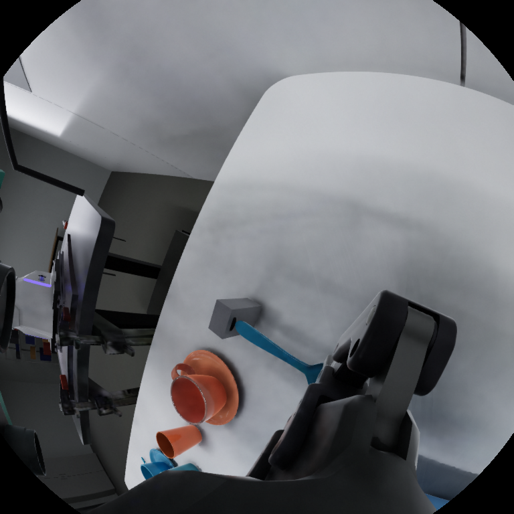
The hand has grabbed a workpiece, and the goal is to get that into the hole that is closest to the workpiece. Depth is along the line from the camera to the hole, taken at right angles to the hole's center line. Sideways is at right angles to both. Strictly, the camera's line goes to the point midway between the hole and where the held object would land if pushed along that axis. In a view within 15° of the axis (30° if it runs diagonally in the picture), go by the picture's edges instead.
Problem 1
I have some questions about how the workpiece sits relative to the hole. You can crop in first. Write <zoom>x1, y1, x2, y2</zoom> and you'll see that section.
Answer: <zoom>200, 280, 300, 380</zoom>
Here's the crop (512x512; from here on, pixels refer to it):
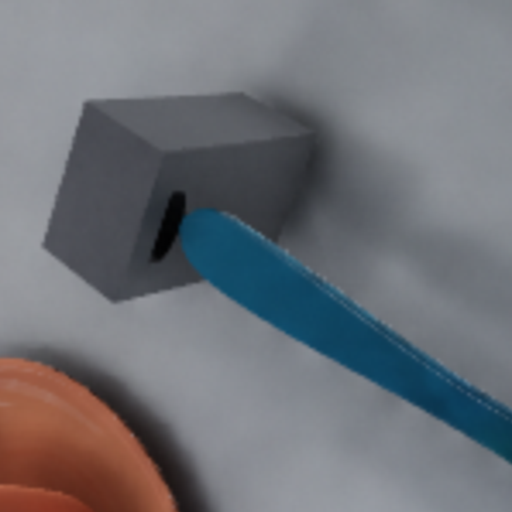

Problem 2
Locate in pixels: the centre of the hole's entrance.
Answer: [170, 227]

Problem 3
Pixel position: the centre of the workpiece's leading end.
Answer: [185, 223]

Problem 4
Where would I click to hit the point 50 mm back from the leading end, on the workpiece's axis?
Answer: [428, 375]

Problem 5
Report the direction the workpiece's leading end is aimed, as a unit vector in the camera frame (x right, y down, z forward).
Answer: [-0.76, -0.31, 0.56]

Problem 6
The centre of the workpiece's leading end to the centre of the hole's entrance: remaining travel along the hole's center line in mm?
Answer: 3.6 mm

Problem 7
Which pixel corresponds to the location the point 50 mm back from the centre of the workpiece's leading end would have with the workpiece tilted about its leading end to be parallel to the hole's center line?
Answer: [425, 376]

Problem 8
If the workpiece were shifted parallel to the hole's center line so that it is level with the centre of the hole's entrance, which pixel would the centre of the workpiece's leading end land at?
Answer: [170, 213]

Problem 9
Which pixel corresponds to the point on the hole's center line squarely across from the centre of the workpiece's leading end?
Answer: [185, 237]

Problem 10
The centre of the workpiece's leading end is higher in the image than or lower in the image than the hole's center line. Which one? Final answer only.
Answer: Higher

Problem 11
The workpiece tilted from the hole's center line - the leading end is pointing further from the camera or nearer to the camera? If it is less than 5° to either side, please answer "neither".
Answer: neither

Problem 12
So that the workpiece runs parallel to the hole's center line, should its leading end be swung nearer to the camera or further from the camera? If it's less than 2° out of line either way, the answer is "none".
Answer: none

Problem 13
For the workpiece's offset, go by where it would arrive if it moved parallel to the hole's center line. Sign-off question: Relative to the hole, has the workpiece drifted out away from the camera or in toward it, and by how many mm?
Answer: In toward the camera, 2.5 mm

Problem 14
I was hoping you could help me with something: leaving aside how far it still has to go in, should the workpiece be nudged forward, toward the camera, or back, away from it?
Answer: back
